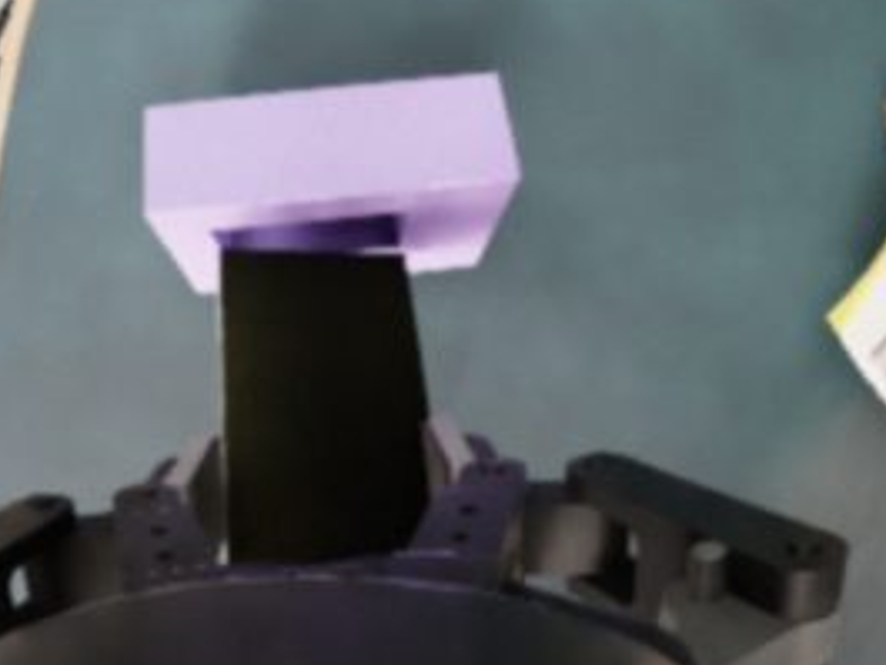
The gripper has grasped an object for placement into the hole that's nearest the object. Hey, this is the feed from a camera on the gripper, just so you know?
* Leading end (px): (305, 274)
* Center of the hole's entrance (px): (310, 239)
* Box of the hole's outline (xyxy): [210, 211, 406, 263]
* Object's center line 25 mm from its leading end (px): (312, 362)
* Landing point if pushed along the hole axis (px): (302, 239)
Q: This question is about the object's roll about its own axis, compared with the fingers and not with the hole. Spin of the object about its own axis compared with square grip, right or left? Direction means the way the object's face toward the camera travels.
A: Right
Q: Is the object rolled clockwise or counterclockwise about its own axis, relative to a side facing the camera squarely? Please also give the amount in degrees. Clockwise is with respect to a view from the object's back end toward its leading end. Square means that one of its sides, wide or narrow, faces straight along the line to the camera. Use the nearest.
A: 12 degrees clockwise
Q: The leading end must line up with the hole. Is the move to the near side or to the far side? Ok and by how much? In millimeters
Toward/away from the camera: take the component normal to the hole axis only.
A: Unclear from this view: somewhere between 4.0 mm to the near side and 7.0 mm to the far side. A closer look or another angle would help.
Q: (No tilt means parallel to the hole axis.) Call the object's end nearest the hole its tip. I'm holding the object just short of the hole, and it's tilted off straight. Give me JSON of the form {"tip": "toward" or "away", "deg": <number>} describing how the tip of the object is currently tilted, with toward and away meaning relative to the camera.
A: {"tip": "away", "deg": 11}
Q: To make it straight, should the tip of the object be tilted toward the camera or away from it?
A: The tip should be tilted 11° toward the camera.
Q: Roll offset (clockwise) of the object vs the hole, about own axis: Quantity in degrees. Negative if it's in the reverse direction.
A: +14
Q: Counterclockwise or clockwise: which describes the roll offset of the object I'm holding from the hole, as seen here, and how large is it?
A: Clockwise, 14°.
